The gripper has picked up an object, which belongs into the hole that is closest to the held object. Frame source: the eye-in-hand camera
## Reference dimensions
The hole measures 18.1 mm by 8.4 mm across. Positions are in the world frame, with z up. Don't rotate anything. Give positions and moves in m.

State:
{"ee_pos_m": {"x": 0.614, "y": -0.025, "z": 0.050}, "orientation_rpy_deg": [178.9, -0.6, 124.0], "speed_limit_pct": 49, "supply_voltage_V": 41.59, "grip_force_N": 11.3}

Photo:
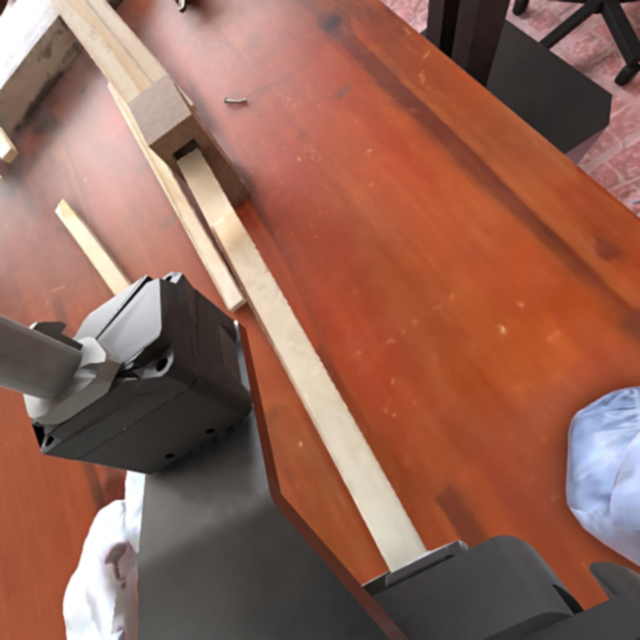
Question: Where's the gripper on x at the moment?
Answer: 0.614 m
